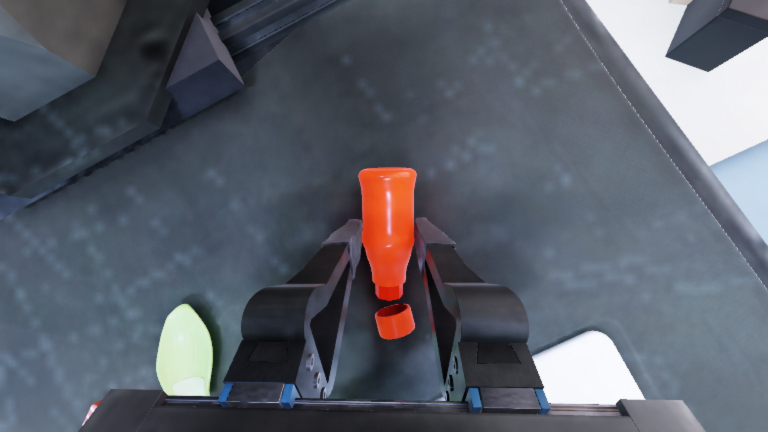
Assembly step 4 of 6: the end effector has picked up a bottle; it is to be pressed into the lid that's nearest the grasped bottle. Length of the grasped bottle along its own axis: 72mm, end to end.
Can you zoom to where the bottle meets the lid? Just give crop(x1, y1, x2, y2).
crop(320, 210, 470, 360)
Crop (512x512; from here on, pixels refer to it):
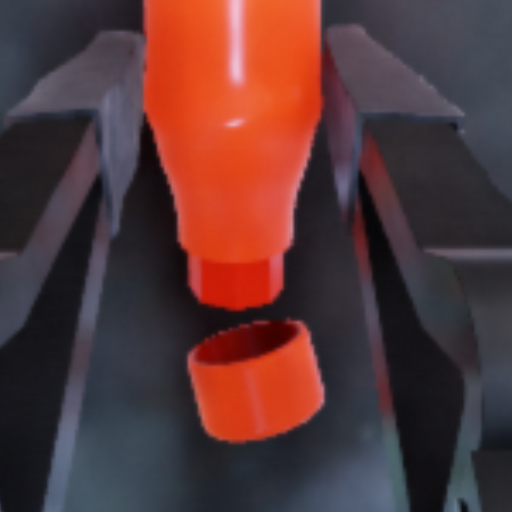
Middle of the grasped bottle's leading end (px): x=236, y=286
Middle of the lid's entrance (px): x=246, y=342
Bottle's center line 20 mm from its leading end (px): x=234, y=175
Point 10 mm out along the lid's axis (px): x=231, y=282
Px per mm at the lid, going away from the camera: 1.9
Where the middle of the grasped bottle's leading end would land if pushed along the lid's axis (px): x=248, y=331
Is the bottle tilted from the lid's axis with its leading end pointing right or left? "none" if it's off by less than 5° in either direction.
Left
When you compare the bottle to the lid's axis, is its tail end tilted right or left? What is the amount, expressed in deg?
12° right
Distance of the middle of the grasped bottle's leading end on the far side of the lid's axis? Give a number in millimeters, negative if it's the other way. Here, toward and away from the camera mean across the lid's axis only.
+5.7
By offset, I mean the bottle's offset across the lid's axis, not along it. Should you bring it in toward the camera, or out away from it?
In toward the camera
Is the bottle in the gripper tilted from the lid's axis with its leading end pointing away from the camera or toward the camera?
Away
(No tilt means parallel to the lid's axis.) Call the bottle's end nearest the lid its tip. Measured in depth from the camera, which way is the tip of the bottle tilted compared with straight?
Away from the camera
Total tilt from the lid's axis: 19°
